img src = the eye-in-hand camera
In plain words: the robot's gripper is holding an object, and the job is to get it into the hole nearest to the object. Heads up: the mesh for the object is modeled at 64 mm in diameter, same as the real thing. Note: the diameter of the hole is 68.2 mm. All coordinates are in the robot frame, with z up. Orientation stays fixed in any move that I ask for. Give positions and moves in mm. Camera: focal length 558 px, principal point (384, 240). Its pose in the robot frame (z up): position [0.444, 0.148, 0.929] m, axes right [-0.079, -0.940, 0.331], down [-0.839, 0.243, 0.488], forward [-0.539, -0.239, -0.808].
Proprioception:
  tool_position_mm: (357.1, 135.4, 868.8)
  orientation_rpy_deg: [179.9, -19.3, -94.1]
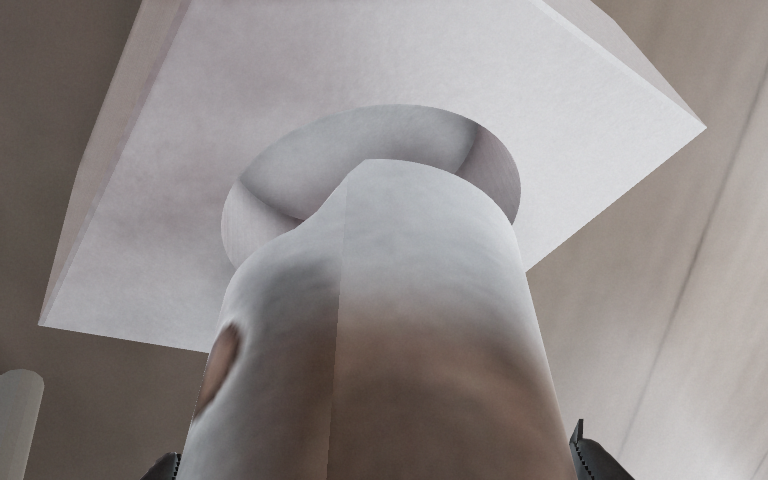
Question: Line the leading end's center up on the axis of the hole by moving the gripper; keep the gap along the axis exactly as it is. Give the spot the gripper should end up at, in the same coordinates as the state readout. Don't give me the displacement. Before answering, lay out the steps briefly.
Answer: Now at (357.1, 135.4, 868.8)
Move by (7.0, -0.5, 2.4)
x: 357.1 + 7.0 = 364.1
y: 135.4 - 0.5 = 134.9
z: 868.8 + 2.4 = 871.2
=> (364.1, 134.9, 871.2)
